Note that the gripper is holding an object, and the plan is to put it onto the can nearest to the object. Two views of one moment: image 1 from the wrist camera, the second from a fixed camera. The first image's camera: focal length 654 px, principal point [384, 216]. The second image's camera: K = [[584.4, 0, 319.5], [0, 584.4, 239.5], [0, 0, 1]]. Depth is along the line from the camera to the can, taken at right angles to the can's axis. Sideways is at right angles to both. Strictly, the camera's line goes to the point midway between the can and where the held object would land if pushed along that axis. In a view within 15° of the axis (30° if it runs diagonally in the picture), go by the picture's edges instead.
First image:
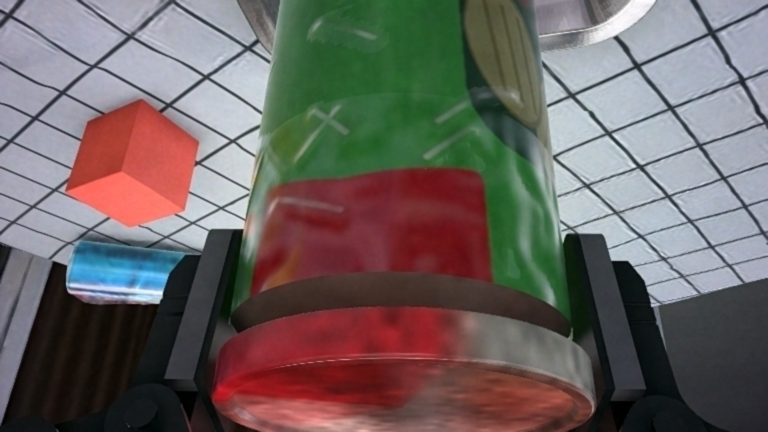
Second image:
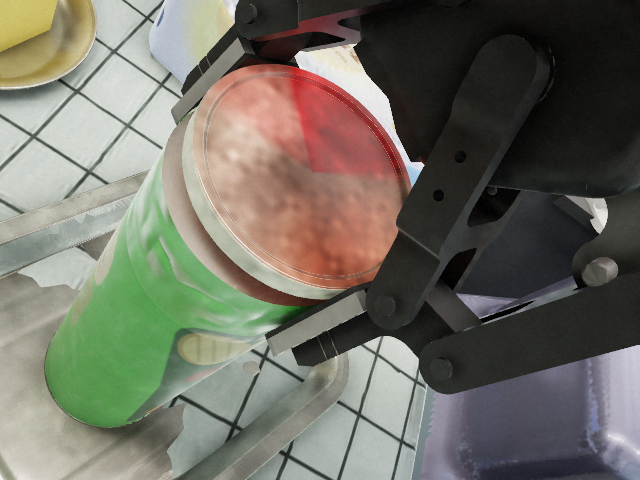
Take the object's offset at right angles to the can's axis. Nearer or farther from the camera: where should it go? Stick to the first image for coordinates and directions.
farther
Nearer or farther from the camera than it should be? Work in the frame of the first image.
nearer
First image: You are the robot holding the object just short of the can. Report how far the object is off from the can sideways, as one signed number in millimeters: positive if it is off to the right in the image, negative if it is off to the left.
+0.8 mm
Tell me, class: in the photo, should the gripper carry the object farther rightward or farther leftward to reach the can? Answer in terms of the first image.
It should carry it farther leftward.
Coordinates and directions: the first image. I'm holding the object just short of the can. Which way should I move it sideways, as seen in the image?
Left.
